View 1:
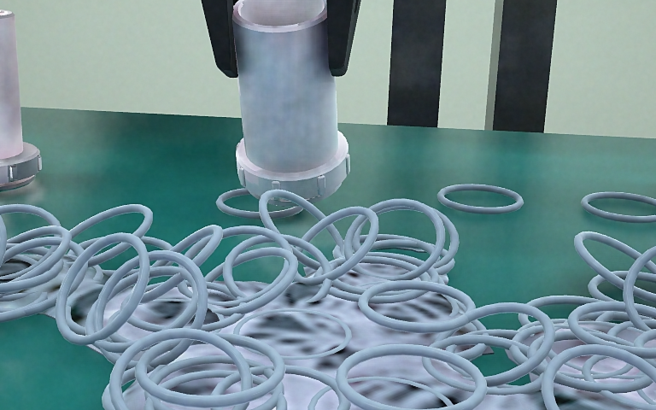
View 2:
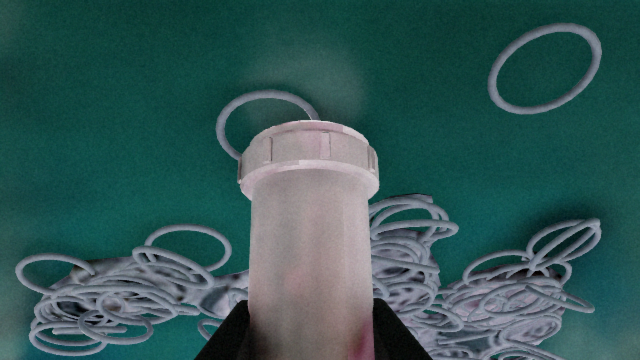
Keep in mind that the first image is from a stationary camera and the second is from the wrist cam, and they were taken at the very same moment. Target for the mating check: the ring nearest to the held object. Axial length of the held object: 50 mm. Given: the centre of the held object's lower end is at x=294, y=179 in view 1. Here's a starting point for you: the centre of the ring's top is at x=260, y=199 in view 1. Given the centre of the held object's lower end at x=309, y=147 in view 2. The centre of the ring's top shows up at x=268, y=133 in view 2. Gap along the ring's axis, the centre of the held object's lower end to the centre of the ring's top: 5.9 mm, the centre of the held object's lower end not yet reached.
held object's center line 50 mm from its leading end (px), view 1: x=281, y=8
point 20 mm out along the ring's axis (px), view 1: x=261, y=127
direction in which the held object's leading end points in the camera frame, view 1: [0.04, 0.81, 0.59]
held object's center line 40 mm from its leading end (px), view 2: x=310, y=333
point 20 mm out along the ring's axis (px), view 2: x=270, y=201
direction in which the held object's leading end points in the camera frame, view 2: [-0.01, -0.92, 0.38]
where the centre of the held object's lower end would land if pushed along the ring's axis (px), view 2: x=307, y=129
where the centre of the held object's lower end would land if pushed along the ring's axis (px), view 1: x=293, y=200

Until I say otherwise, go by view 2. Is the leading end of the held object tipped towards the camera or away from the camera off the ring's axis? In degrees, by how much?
towards, 18.5°

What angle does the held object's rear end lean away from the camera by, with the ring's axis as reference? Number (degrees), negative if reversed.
18.5

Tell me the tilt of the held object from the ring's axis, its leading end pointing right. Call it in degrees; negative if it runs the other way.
3.4

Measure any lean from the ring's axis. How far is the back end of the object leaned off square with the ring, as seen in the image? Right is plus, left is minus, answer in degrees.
-3.4°

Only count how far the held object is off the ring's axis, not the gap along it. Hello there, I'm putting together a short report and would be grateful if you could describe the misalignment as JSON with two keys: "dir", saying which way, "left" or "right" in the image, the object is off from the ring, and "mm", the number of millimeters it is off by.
{"dir": "right", "mm": 9.0}

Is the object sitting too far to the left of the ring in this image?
No

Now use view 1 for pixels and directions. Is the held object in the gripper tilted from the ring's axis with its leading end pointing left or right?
right

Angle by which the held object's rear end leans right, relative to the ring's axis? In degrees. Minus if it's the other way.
-5.1
